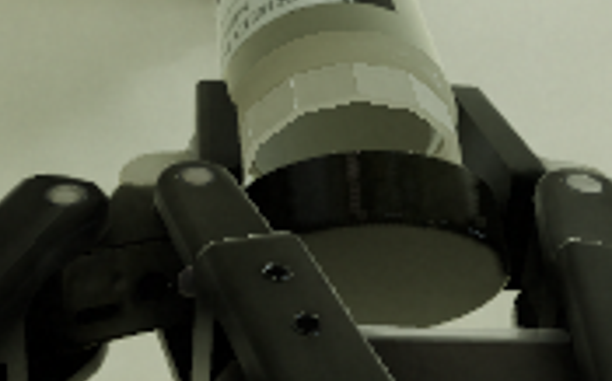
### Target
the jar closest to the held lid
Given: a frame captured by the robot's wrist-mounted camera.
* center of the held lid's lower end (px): (357, 220)
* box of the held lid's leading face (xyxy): [223, 149, 496, 276]
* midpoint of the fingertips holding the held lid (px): (330, 123)
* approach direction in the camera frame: [0.00, -0.60, 0.80]
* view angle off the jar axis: 46°
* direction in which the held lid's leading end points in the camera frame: [0.02, -0.79, 0.61]
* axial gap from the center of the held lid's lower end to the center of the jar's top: 6.2 mm
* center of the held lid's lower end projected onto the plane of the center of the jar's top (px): (351, 193)

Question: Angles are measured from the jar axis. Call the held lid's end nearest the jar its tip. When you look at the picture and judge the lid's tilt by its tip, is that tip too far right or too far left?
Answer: The tip is too far right.

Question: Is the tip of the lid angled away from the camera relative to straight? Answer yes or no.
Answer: no

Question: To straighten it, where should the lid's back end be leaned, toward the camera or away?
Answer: It should be leaned toward the camera.

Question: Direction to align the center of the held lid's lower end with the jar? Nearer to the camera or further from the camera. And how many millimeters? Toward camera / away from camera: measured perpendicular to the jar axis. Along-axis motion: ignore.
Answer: nearer, 2.7 mm

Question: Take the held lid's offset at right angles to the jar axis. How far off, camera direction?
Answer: 2.7 mm too far from the camera.
